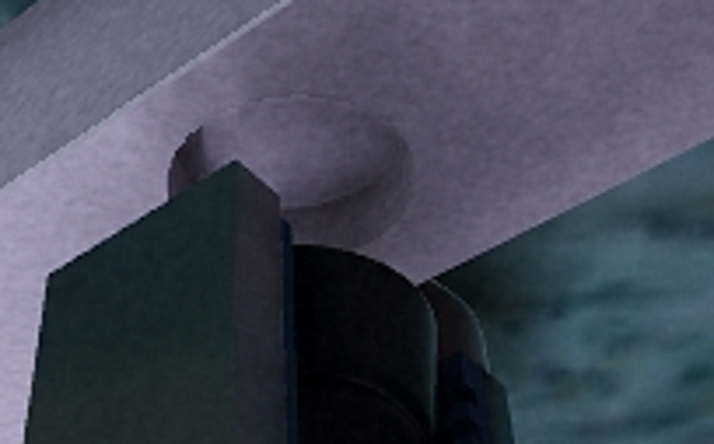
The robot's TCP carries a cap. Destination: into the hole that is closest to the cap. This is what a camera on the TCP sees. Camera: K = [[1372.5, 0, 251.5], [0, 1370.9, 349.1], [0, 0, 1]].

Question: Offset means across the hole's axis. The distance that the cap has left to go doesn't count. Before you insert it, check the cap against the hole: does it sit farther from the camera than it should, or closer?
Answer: Closer
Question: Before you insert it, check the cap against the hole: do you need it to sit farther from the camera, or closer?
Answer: Farther
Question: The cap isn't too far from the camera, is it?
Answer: No, it isn't.
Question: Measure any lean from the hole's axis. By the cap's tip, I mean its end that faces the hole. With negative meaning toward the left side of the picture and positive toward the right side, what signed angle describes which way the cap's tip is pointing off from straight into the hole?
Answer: +4.9°
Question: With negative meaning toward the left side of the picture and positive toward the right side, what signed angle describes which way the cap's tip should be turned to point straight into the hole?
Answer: -4.9°
